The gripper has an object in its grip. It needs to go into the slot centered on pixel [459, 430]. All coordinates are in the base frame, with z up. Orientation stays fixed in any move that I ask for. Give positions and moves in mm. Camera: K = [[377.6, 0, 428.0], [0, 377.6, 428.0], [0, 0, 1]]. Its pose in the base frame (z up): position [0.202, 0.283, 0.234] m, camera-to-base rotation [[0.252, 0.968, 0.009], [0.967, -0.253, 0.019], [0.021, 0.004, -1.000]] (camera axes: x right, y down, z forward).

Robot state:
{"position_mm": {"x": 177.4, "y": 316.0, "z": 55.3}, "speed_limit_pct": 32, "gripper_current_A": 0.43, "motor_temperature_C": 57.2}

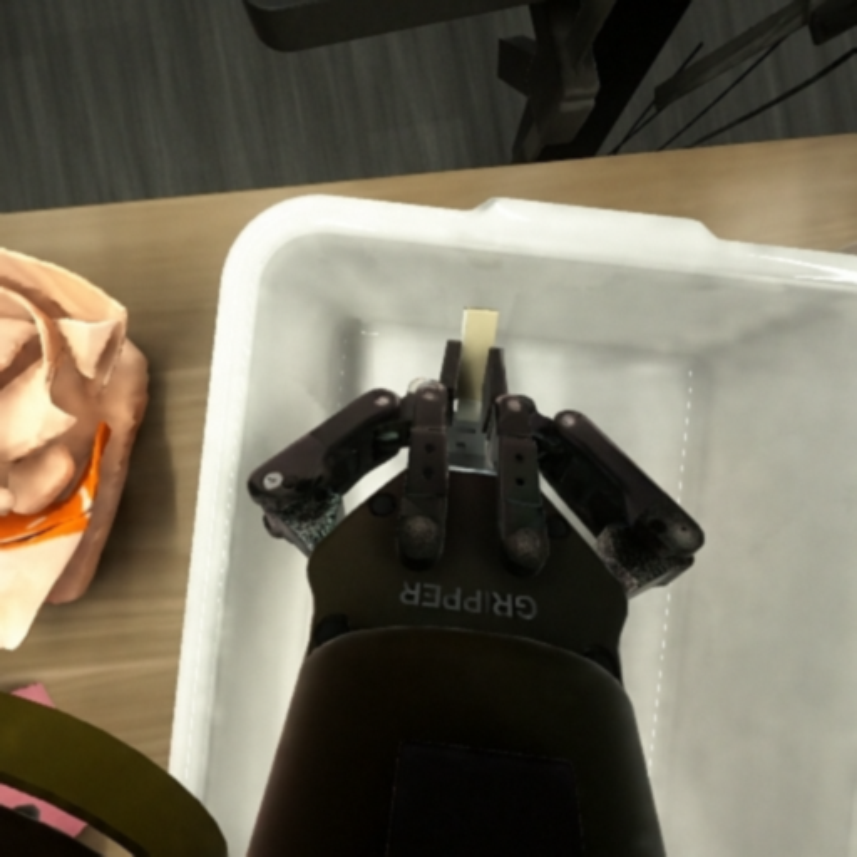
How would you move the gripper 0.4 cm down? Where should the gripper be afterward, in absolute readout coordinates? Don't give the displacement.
{"x": 177.4, "y": 316.0, "z": 51.3}

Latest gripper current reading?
0.43 A
